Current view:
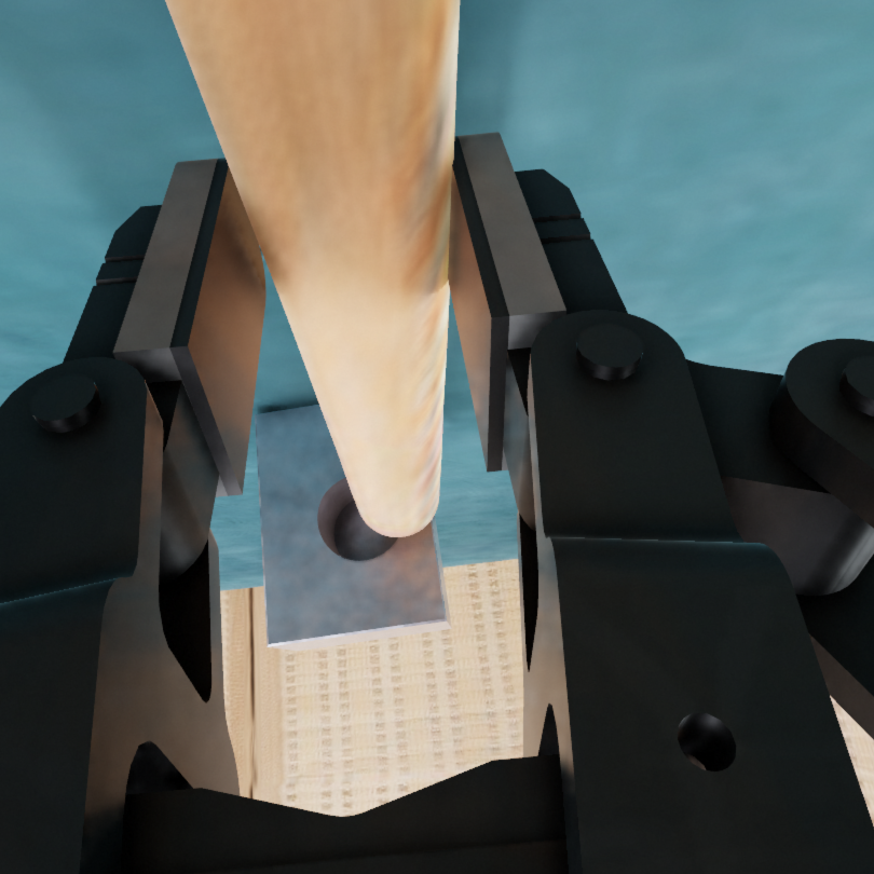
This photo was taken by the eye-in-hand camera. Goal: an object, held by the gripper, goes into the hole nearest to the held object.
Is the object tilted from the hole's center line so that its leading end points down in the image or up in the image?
down
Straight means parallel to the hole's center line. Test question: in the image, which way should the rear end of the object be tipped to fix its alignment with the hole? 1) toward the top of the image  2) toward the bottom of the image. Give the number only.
2
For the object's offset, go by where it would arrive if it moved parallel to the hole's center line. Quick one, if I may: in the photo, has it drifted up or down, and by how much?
Up, 5.3 mm
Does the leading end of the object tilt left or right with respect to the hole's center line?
left
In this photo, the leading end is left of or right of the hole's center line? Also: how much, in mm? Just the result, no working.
12.0 mm right
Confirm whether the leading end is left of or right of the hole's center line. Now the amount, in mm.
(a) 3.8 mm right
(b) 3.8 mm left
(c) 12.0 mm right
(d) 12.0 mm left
c
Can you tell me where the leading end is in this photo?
[397, 496]
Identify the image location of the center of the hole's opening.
[360, 515]
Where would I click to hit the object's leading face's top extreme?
[397, 457]
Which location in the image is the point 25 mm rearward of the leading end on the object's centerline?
[394, 474]
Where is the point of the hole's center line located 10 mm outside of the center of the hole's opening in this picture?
[355, 509]
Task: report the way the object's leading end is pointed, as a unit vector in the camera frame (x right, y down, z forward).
[0.04, 0.41, 0.91]
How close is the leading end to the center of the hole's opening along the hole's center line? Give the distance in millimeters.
Can't tell exactly when looking along the axis: probably 0 to 24 mm. A look from the side would help.
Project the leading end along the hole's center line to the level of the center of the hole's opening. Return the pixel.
[398, 498]
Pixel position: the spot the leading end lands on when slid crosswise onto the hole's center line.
[359, 514]
